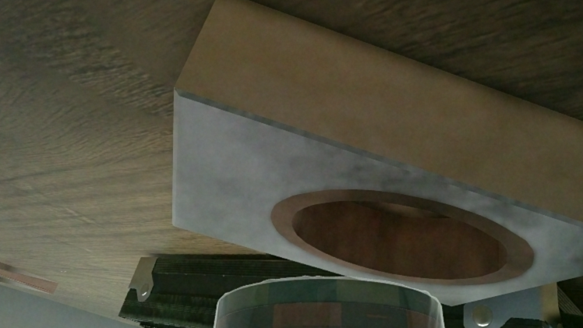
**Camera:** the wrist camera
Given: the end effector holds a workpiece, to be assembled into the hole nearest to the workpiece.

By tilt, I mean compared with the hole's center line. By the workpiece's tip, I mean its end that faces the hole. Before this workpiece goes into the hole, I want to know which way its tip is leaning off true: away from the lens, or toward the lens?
Away from the lens
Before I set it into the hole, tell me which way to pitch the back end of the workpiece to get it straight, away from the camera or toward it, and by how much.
Away from the camera by 3°
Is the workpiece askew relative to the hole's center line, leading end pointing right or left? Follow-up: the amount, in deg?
Left, 11°
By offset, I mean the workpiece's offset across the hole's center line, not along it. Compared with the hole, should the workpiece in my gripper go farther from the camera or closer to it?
It should go farther from the camera.
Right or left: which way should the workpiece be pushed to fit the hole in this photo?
It should be pushed to the right.
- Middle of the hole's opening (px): (395, 245)
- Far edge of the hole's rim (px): (386, 272)
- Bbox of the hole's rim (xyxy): [292, 200, 507, 279]
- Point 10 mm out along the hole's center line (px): (388, 296)
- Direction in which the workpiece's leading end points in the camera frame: [0.01, -0.80, 0.59]
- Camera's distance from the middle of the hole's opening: 10.1 cm
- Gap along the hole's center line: 14 mm
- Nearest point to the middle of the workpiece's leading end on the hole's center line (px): (385, 320)
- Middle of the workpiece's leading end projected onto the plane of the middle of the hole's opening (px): (343, 231)
